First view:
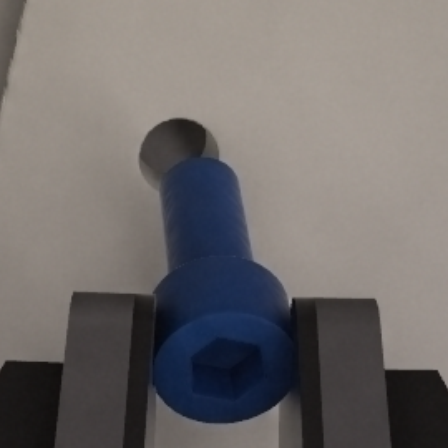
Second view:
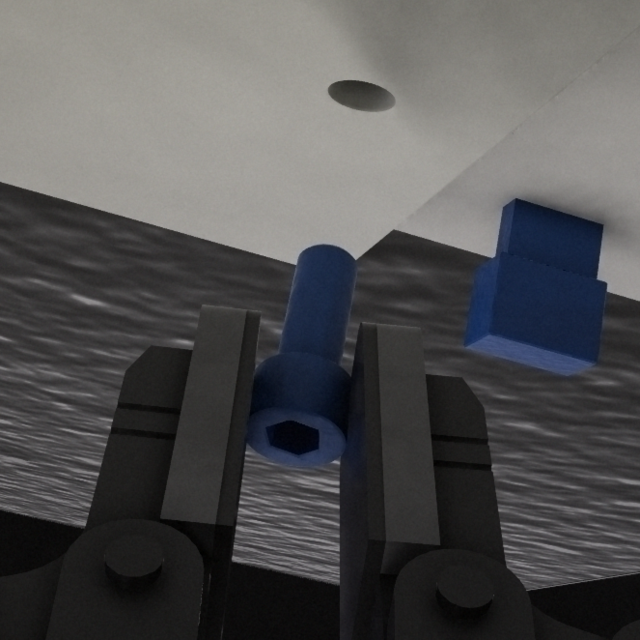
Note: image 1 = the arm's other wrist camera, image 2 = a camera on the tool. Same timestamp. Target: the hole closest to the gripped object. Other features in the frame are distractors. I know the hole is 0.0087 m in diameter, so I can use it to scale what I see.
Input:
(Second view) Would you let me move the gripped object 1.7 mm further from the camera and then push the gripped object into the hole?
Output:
Not yet. That move goes the wrong way. Tilt the gripped object's tail end 21° further from the camera, pivoting on its leading end. Move the gripped object 1.7 mm nearer to the camera. Then push it straight in.
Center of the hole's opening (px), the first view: [179, 158]
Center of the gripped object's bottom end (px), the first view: [199, 187]
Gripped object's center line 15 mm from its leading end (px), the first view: [213, 282]
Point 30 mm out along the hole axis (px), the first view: [206, 223]
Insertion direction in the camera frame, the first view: [-0.13, -0.24, 0.96]
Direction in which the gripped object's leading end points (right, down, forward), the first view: [-0.10, -0.58, 0.81]
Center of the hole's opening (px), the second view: [361, 97]
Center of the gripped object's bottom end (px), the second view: [328, 262]
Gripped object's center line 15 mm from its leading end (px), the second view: [309, 356]
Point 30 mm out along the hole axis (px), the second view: [318, 312]
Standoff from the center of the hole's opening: 22.8 mm
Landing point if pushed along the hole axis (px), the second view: [360, 102]
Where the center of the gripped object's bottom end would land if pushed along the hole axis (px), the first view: [179, 143]
